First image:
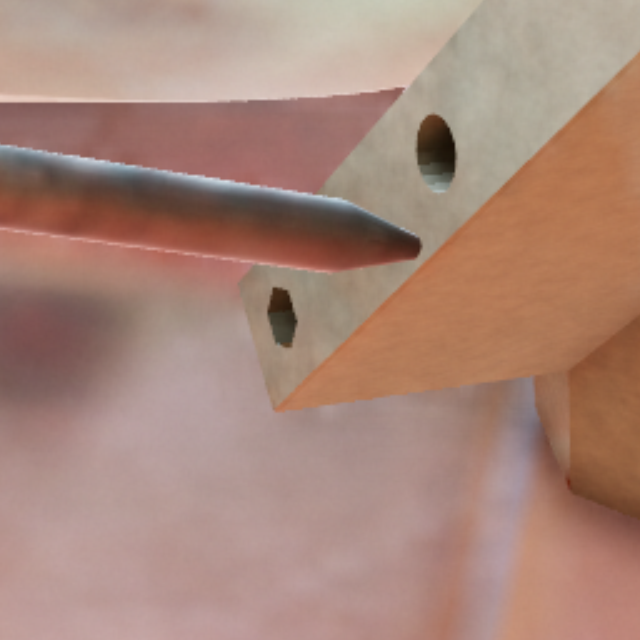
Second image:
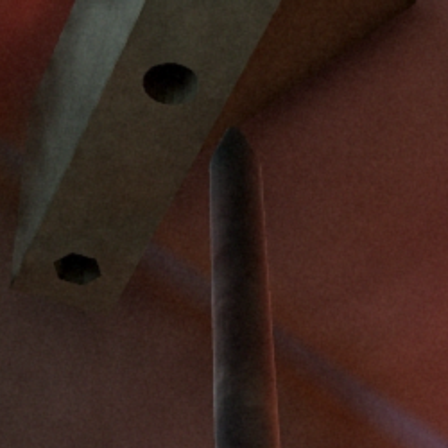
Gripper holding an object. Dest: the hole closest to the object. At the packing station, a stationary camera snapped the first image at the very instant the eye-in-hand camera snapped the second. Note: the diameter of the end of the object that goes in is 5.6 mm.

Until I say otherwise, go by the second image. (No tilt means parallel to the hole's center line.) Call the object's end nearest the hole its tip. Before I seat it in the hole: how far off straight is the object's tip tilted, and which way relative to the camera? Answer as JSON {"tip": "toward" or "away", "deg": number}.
{"tip": "away", "deg": 18}
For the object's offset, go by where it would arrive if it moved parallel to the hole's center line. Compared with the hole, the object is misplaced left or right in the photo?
Right
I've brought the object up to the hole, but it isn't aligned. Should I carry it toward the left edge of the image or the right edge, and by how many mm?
The left edge, 7.1 mm
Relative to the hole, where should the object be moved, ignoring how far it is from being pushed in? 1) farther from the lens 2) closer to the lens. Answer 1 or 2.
2
